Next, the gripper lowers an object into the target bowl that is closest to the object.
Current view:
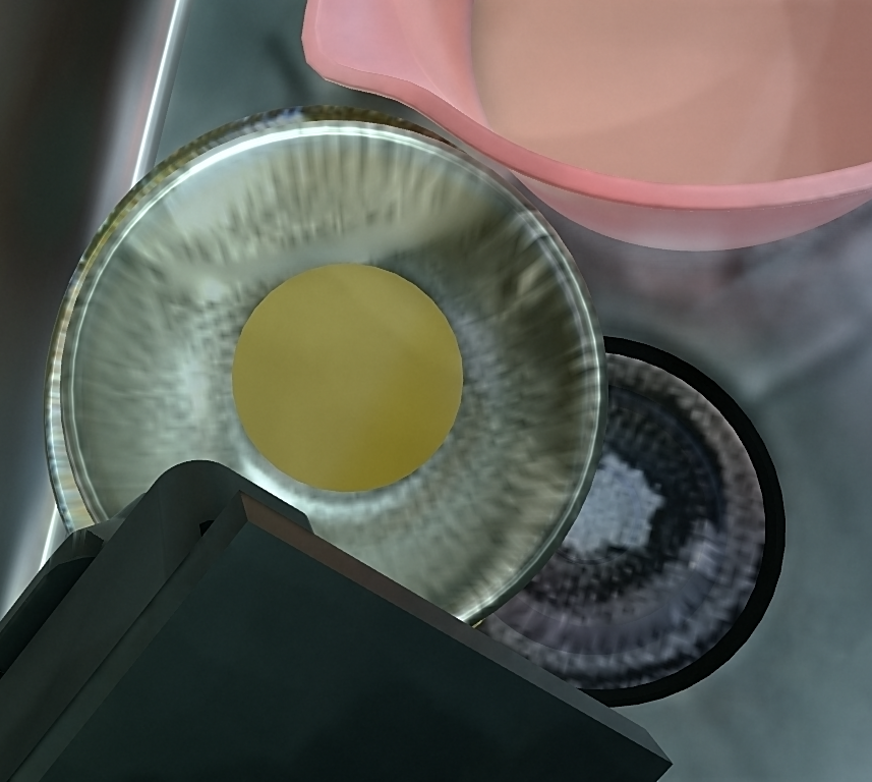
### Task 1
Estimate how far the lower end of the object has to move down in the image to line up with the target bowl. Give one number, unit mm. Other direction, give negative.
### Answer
-1.4
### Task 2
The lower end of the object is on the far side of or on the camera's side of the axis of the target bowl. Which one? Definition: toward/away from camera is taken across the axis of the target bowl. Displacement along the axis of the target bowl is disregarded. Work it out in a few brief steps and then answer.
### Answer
Leading end at x=338, y=407, target bowl at x=277, y=391
Gap along the axis ≈ 12.6 mm
Pushed straight in, it lands at x=355, y=409
Its miss has a component of 79.7 px towards the camera
Scale that way ≈ 3.16 px/mm
Offset = 79.7 / 3.16 = 25.2 mm
Answer: Camera's side
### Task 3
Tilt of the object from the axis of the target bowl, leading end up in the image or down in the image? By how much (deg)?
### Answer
7° down
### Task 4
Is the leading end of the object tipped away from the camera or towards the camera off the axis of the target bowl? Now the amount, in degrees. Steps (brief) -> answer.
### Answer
Leading end at x=338, y=407
30 mm back along its center line: x=337, y=391
If it were straight, that would be at x=289, y=399
The difference has a component of 41.7 px towards the camera
At about 3.91 px/mm, that's 41.7 / 3.91 = 10.7 mm
Its back end leans asin(10.7 / 30) = 21° that way, so its leading end points away from the camera
Answer: 21° away
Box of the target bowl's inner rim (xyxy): [52, 118, 562, 680]
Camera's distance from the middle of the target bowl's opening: 23.8 cm
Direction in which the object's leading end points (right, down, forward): [-0.03, 0.14, 0.99]
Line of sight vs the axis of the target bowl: 27°
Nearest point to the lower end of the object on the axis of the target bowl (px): x=257, y=387
